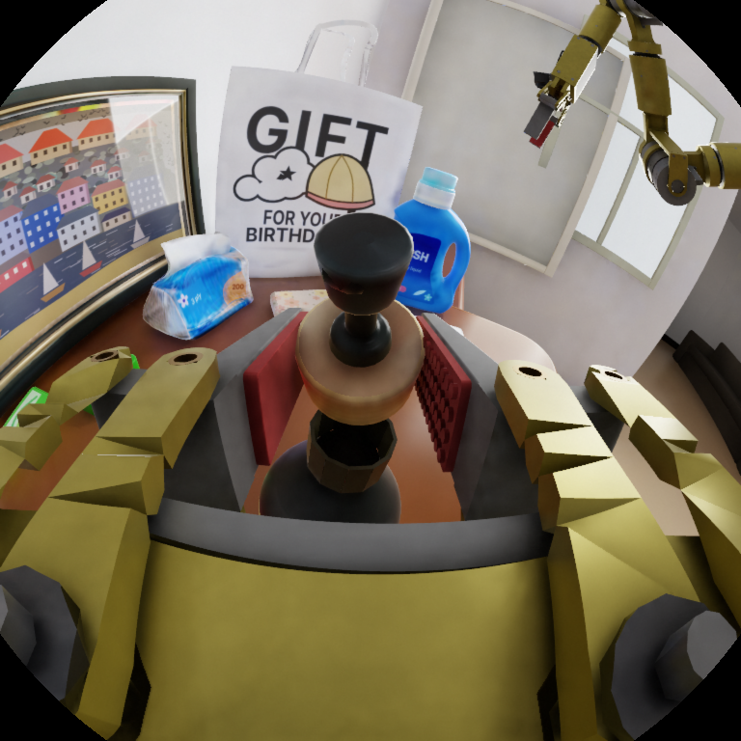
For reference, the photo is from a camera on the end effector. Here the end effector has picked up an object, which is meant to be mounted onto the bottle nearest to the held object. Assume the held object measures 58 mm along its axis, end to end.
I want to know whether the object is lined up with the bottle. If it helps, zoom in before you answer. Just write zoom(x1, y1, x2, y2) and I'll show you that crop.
zoom(170, 90, 620, 540)
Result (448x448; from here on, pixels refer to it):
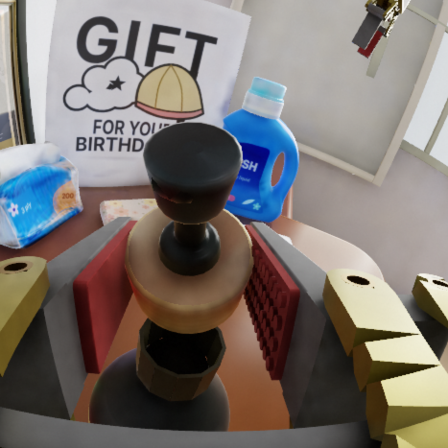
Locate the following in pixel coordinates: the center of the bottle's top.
x=183, y=339
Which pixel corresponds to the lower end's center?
x=188, y=282
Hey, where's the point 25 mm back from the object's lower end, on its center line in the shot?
x=189, y=242
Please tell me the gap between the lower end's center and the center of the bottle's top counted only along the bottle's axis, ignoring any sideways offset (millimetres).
17.3
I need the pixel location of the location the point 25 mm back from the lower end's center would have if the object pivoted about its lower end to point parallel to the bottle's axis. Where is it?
x=205, y=221
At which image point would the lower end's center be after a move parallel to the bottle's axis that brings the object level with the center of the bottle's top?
x=179, y=315
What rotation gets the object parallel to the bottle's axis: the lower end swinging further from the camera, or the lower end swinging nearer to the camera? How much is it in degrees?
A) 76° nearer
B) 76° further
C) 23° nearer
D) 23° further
C
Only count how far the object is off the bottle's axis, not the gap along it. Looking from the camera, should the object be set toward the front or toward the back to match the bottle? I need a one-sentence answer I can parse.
It should be set toward the front.
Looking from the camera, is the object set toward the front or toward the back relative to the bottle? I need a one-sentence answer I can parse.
It is set toward the back.
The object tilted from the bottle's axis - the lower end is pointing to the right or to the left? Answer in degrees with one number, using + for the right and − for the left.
+5
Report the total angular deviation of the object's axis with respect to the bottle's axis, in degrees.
24
